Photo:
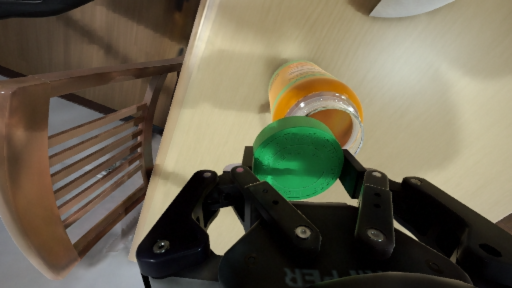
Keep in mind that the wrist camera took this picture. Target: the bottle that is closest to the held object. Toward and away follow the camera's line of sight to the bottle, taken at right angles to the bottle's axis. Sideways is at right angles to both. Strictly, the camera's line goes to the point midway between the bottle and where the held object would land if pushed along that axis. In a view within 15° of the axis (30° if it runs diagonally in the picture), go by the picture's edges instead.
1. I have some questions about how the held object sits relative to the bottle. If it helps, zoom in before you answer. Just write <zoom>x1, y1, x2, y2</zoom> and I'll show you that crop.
<zoom>160, 20, 410, 270</zoom>
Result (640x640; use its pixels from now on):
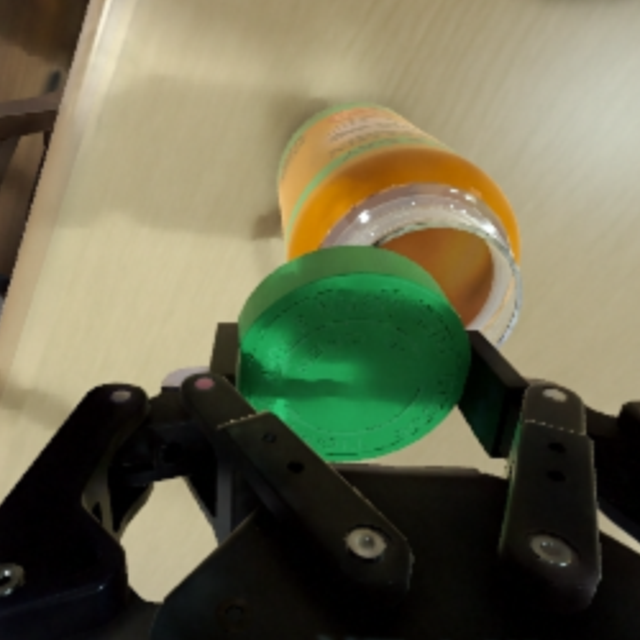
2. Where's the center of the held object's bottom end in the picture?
(341, 345)
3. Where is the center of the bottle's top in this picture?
(425, 311)
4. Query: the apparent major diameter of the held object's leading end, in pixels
220 px
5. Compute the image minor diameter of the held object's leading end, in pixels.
177 px
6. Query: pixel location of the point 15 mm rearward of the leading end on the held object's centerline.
(349, 373)
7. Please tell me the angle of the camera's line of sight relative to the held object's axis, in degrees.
36°
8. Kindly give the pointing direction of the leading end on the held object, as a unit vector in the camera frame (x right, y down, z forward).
[0.00, -0.52, 0.86]
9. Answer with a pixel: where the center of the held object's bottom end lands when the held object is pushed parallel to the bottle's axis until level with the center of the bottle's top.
(338, 333)
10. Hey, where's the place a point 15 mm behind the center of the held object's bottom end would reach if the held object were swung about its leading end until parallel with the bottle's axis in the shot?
(348, 371)
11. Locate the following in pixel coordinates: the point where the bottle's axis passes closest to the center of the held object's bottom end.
(432, 323)
